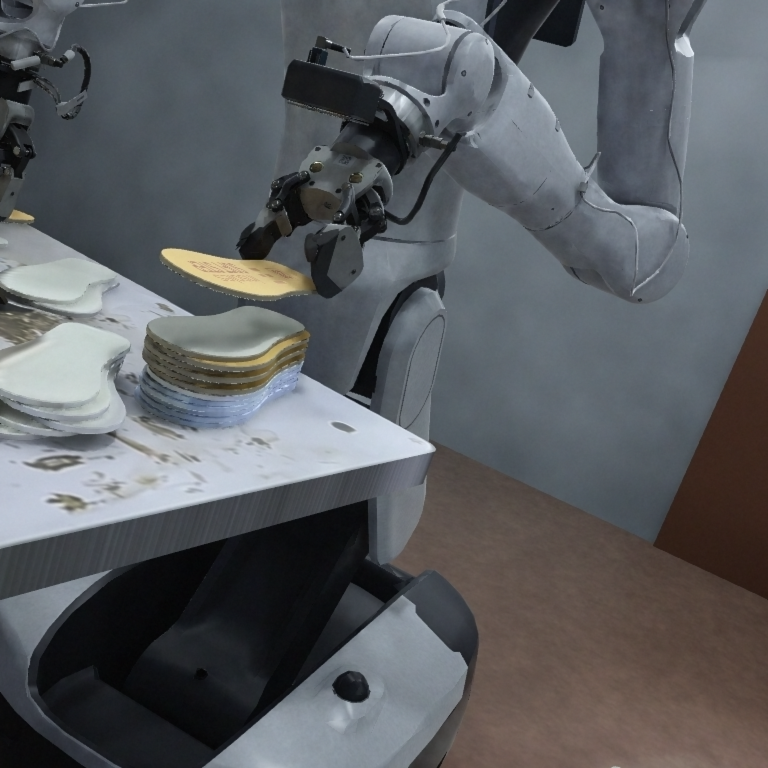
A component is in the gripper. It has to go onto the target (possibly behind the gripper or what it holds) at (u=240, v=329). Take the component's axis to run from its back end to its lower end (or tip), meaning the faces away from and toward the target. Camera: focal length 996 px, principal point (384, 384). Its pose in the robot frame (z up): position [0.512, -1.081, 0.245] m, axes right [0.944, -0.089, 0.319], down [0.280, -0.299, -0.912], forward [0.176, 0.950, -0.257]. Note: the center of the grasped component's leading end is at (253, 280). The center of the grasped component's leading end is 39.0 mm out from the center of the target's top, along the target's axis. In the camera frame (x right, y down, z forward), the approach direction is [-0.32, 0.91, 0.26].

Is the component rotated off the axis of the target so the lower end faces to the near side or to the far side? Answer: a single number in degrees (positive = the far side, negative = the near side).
-1

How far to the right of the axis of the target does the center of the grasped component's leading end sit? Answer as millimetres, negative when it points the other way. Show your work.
Lower end at (253, 280), target at (240, 329)
Gap along the axis ≈ 39.0 mm
Pushed straight on, it lands at (238, 329)
Its miss has a component of 1.3 px left
Scale that way ≈ 1.34 px/mm
Offset = 1.3 / 1.34 = 1.0 mm
=> -1.0

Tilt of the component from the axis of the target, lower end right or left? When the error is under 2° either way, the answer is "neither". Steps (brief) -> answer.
Lower end at (253, 280)
10 mm back along its center line: (258, 268)
If it were straight, that would be at (257, 268)
The difference has a component of 1.3 px right
At about 1.36 px/mm, that's 1.3 / 1.36 = 1.0 mm
Its back end leans asin(1.0 / 10) = 6° that way, so its lower end points left
=> Left

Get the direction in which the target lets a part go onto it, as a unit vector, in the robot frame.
[0.00, 0.00, -1.00]

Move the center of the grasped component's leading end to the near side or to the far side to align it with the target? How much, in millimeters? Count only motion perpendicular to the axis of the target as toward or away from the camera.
Can't tell exactly from this view: somewhere between 9.0 mm to the near side and 4.0 mm to the far side. I'd look again from closer, or from another side.

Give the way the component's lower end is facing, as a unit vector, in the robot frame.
[-0.10, -0.02, -1.00]

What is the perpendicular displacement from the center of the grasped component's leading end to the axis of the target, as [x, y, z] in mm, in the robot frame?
[1.0, 0.2, 0.0]

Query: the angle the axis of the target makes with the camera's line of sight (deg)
75°

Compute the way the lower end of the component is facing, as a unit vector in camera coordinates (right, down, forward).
[-0.41, 0.89, 0.22]

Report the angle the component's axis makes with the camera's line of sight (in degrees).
80°
